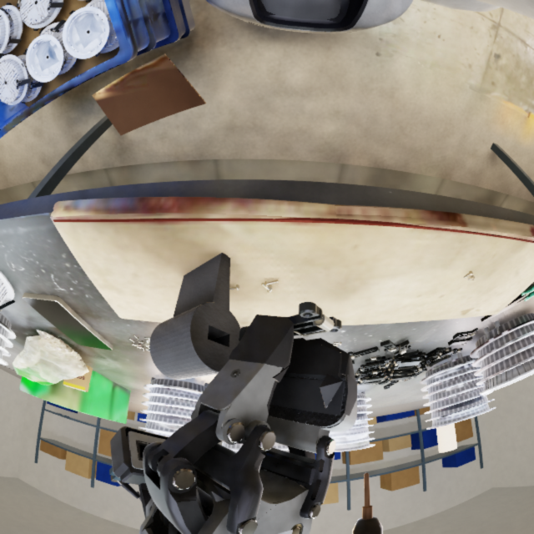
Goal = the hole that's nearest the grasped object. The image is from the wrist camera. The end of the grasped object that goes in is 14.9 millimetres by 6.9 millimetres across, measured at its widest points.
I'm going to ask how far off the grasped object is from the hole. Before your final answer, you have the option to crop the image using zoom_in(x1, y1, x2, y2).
zoom_in(140, 250, 320, 430)
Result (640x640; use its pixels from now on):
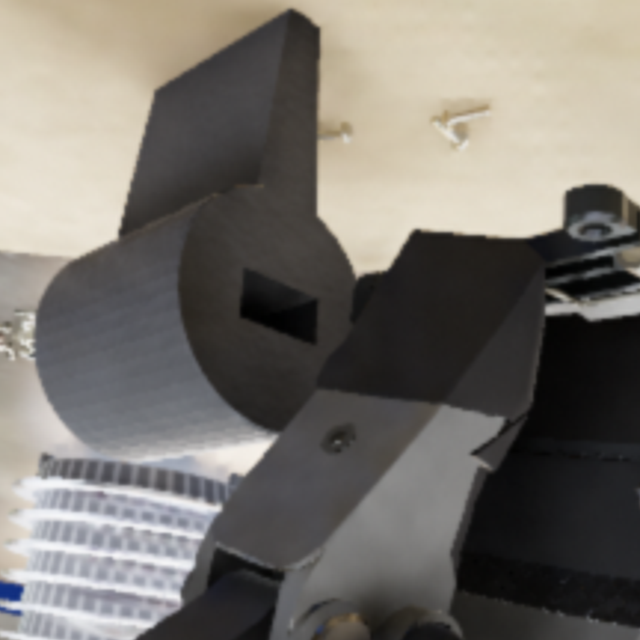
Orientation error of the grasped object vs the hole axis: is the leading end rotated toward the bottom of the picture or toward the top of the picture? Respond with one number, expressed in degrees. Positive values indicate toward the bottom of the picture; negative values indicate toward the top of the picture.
-5
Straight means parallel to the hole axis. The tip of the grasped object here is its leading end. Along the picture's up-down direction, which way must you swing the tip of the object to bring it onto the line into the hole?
Downward
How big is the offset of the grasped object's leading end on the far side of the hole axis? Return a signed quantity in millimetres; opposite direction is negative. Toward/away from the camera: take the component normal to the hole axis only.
2
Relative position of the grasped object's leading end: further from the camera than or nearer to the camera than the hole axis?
Further
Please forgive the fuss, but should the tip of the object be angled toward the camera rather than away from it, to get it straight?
Yes
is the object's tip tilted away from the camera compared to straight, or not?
yes
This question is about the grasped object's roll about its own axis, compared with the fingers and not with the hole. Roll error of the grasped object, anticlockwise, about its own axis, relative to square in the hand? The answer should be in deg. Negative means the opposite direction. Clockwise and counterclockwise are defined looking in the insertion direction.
7
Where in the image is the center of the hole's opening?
[280, 307]
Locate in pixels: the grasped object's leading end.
[385, 312]
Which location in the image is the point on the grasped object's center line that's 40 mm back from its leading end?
[614, 266]
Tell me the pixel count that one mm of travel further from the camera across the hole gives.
4.3
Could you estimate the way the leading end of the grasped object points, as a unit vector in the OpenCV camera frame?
[-0.77, 0.30, 0.57]
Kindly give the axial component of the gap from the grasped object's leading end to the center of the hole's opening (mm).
19 mm
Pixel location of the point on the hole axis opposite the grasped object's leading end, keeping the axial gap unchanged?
[364, 280]
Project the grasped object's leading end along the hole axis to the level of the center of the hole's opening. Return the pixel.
[300, 337]
